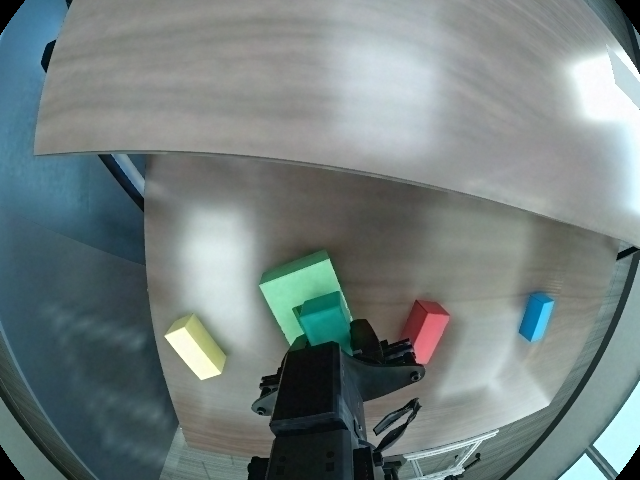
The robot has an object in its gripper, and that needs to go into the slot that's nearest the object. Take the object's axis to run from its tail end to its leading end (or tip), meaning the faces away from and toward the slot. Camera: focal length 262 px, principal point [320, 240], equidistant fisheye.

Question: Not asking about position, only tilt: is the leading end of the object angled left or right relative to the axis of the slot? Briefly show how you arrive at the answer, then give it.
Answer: Leading end at [334, 328]
10 mm back along its center line: [334, 335]
If it were straight, that would be at [336, 335]
The difference has a component of 1.7 px left
At about 1.33 px/mm, that's 1.7 / 1.33 = 1.3 mm
Its tail end leans asin(1.3 / 10) = 7° that way, so its leading end points right
Final answer: right

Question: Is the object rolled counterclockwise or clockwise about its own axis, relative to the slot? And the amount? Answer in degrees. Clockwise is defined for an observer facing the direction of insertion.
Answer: clockwise, 1°

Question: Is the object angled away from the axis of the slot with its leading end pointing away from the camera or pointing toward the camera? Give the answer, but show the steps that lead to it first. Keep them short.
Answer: Leading end at [334, 328]
10 mm back along its center line: [334, 335]
If it were straight, that would be at [336, 335]
The difference has a component of 1.1 px toward the camera
At about 1.05 px/mm, that's 1.1 / 1.05 = 1.0 mm
Its tail end leans asin(1.0 / 10) = 6° that way, so its leading end points away from the camera
Final answer: away

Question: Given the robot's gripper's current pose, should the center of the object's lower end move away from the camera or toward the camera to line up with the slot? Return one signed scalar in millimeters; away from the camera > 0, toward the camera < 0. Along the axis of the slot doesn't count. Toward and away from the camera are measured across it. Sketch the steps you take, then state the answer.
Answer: Leading end at [334, 328], slot at [321, 330]
Gap along the axis ≈ 16.6 mm
Pushed straight in, it lands at [331, 318]
Its miss has a component of 10.5 px toward the camera
Scale that way ≈ 0.97 px/mm
Offset = 10.5 / 0.97 = 10.8 mm
Final answer: 10.8

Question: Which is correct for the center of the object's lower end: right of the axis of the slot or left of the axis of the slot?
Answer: right

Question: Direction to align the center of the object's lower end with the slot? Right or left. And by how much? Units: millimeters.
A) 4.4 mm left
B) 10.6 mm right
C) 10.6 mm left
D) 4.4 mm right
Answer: C
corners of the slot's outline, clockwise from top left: [291, 308], [325, 295], [348, 350], [317, 360]
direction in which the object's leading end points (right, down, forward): [0.06, -0.17, 0.98]
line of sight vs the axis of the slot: 34°
